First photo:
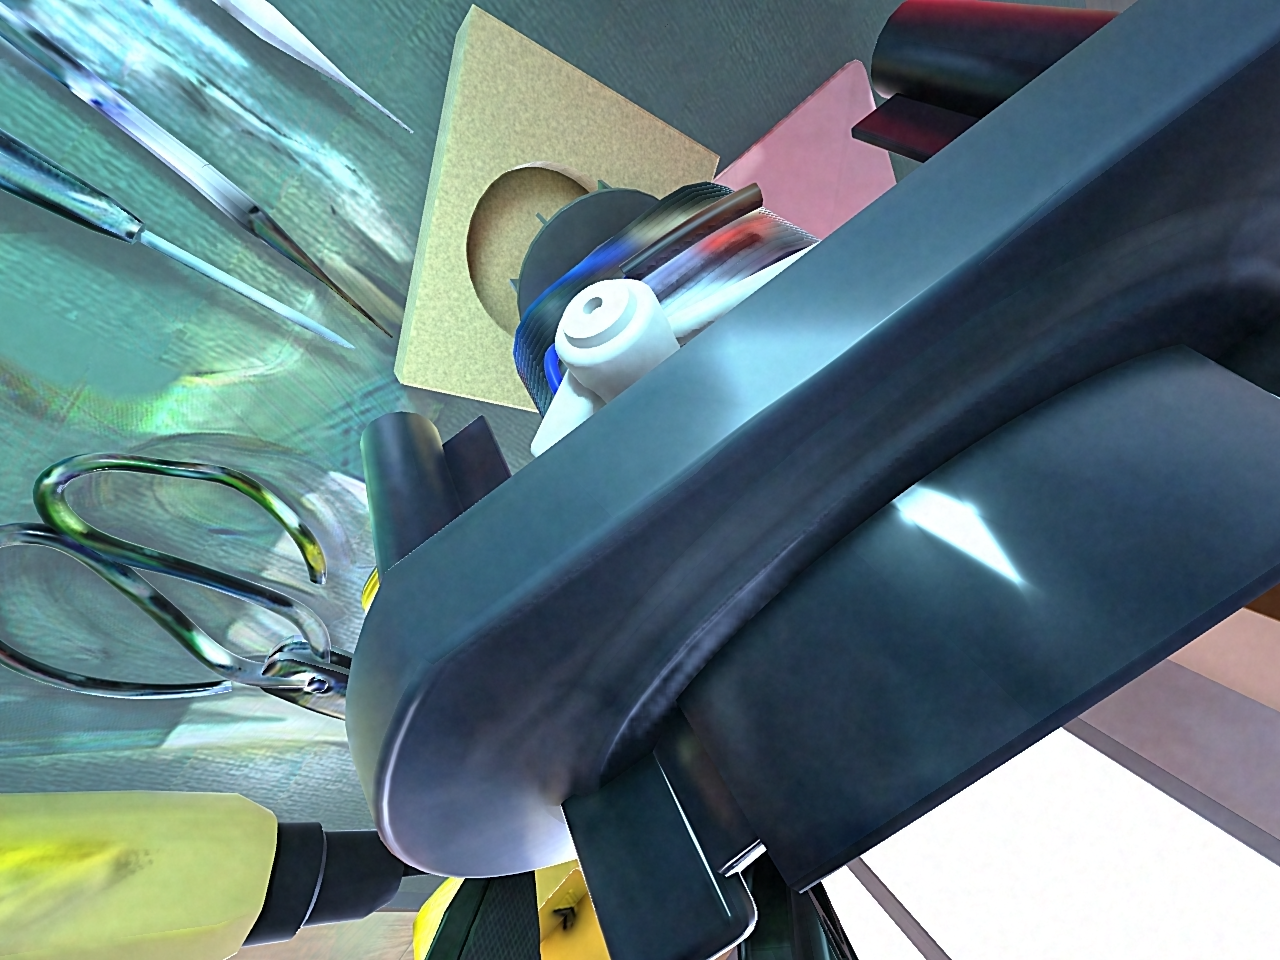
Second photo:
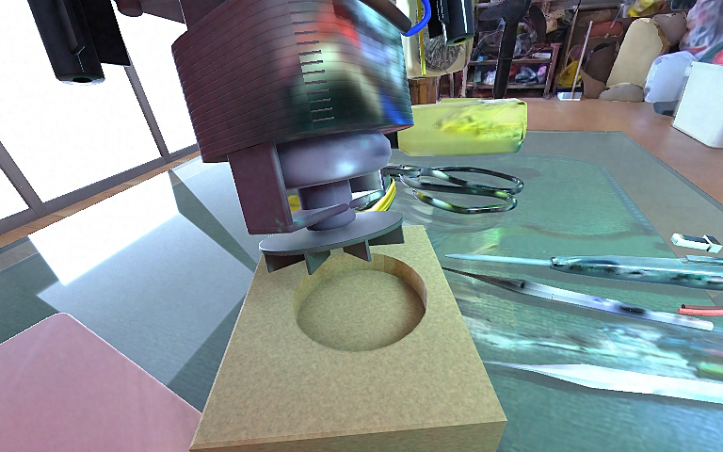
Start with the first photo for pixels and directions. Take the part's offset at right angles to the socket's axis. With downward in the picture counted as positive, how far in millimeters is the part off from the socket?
+6.5 mm
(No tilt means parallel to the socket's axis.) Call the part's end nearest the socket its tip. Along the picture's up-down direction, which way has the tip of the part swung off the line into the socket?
Upward
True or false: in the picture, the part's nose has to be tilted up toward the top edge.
False
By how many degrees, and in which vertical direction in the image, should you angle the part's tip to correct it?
22° down
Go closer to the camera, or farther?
Closer.
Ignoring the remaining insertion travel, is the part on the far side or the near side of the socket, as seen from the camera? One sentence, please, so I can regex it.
It is on the far side.
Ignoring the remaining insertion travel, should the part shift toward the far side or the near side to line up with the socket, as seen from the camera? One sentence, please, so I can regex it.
It should shift toward the near side.
